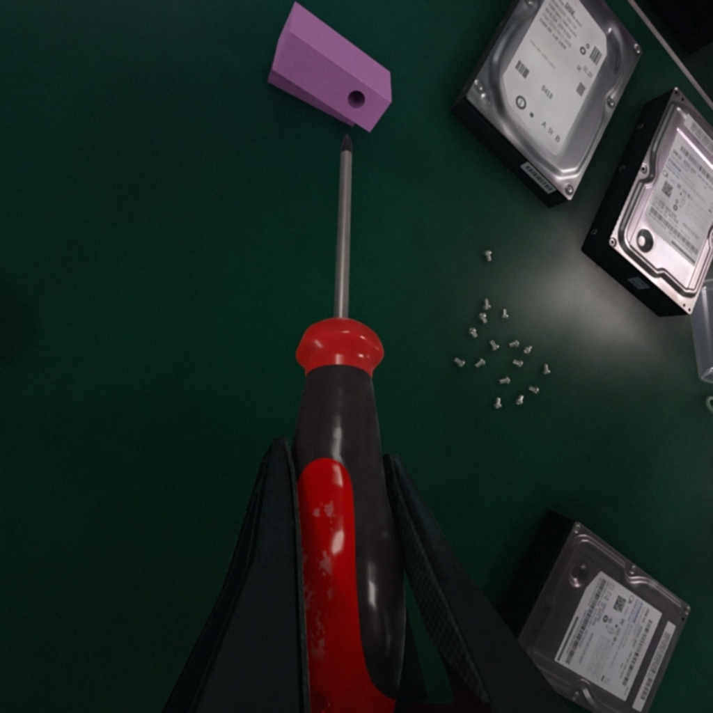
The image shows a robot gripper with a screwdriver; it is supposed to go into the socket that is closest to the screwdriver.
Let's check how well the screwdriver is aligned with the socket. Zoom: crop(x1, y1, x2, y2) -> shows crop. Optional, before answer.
crop(290, 70, 400, 180)
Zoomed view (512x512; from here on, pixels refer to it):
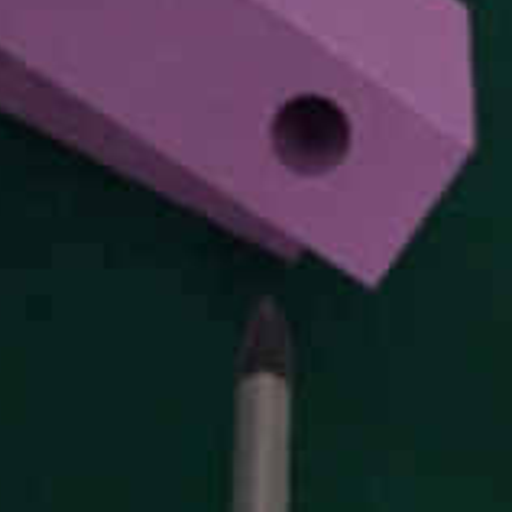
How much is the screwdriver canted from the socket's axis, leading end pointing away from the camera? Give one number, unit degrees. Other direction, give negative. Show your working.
If it were straight, the screwdriver would be seen about 32° from end-on
It's seen about 33° from end-on
Its rear end leans 33 - 32 = 1° farther from the camera, so its leading end points closer to the camera
Answer: -1
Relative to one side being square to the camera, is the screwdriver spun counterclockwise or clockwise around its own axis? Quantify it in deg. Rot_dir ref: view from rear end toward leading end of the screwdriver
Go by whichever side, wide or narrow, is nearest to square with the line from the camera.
Clockwise, 30 deg
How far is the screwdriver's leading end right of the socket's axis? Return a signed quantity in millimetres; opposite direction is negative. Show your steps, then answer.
Leading end at (266, 302), socket at (310, 135)
Gap along the axis ≈ 28.6 mm
Pushed straight in, it lands at (273, 135)
Its miss has a component of 36.9 px left
Scale that way ≈ 9.79 px/mm
Offset = 36.9 / 9.79 = 3.8 mm
Answer: -3.8
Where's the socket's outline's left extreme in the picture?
(269, 133)
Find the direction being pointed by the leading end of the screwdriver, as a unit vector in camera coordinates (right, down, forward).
[0.02, -0.87, 0.50]
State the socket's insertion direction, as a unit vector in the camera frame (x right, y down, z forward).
[0.01, -0.86, 0.51]
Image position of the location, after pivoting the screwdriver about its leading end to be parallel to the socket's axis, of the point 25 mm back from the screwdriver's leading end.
(259, 471)
